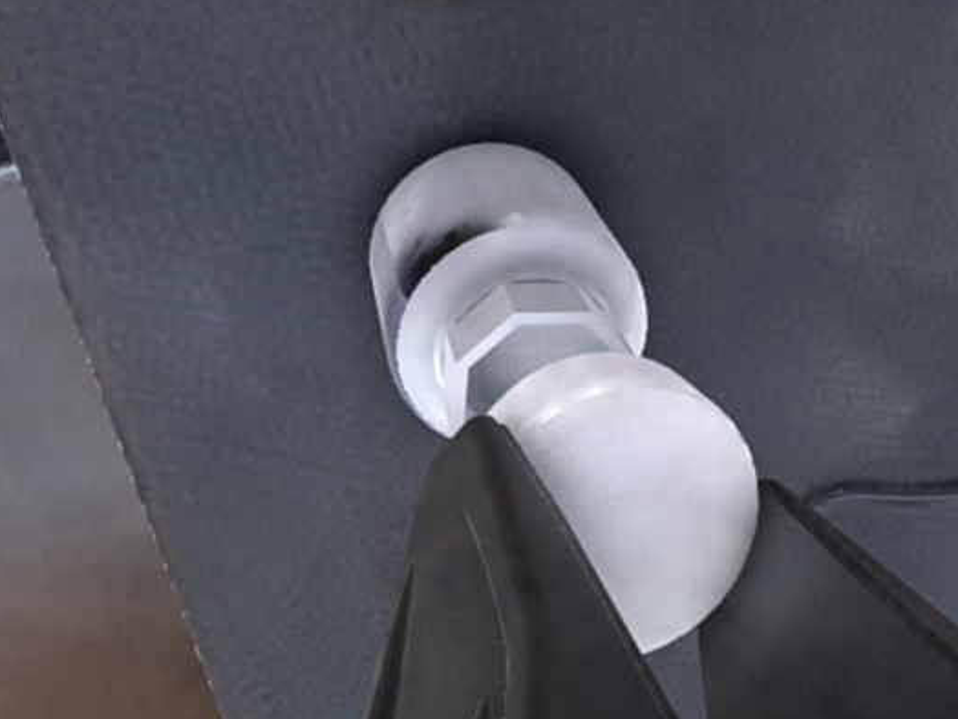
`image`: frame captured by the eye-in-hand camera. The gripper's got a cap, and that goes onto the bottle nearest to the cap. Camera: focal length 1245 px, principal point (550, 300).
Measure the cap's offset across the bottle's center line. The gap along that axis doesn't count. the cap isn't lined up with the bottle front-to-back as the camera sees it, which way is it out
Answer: forward, toward the camera
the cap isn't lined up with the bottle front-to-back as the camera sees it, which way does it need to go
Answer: back, away from the camera
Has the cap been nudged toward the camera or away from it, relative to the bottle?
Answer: Toward it
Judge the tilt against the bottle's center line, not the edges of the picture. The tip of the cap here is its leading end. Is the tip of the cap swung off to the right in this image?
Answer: No.
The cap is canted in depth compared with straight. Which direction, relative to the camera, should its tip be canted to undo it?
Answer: Toward the camera
